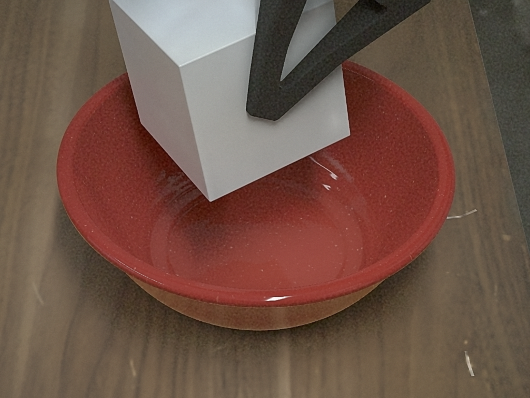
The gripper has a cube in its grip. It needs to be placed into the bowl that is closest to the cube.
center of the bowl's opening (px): x=256, y=157
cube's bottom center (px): x=242, y=129
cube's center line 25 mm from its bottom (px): x=233, y=80
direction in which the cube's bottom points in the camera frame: [0.14, 0.75, 0.65]
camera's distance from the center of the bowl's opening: 51.6 cm
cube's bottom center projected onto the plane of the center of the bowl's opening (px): x=243, y=142
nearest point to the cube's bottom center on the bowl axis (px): x=256, y=144
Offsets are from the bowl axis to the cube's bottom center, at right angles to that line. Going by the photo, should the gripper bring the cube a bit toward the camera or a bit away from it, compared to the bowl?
A bit toward the camera, 10 mm.
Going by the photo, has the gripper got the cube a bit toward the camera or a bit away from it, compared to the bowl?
A bit away from the camera, 10 mm.
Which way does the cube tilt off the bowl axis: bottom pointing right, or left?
right
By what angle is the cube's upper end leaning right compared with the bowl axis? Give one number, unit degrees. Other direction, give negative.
-8
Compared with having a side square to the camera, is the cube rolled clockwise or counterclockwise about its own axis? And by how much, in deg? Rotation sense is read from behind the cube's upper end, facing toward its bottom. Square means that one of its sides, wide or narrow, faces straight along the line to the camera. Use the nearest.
22° counterclockwise
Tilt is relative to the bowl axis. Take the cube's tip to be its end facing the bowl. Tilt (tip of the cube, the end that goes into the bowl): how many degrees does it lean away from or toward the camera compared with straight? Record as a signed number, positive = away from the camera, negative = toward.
-2°
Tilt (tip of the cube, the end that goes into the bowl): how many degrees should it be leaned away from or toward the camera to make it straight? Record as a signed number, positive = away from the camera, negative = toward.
2°
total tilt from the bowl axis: 9°
